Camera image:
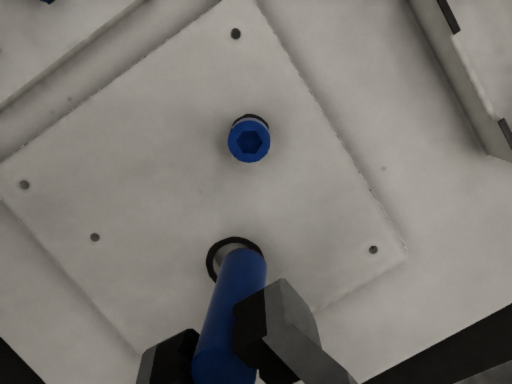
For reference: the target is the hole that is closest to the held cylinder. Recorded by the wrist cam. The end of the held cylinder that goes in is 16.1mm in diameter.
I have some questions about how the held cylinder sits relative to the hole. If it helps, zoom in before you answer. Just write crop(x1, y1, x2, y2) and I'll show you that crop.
crop(150, 144, 390, 384)
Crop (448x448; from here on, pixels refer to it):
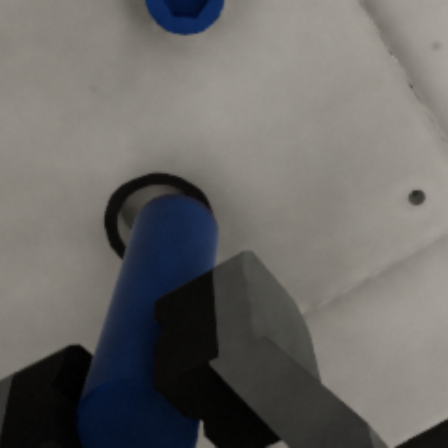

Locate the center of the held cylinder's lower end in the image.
(176, 230)

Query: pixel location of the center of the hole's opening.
(160, 224)

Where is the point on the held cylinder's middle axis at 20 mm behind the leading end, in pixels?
(162, 292)

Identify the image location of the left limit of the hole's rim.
(116, 221)

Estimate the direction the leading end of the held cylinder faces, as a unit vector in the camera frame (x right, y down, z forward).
[0.08, -0.34, 0.94]

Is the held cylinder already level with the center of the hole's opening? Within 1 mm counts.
No

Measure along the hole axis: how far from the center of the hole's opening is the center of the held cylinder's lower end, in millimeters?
9.1 mm

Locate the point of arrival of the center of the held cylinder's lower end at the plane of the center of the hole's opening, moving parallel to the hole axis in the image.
(177, 210)

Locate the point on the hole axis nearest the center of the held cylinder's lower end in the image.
(157, 245)

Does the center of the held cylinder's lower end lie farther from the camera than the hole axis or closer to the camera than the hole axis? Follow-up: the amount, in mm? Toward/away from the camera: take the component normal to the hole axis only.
3.4 mm closer

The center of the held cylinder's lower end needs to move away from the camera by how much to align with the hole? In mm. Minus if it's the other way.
3.4

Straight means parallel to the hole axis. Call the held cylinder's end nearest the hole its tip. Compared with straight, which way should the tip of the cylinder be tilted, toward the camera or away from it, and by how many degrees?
Away from the camera, 4.1°

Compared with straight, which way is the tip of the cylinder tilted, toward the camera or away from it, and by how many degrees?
Toward the camera, 4.1°

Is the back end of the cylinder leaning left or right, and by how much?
Left, 4.7°

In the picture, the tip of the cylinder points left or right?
right

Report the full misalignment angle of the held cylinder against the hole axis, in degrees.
6.2
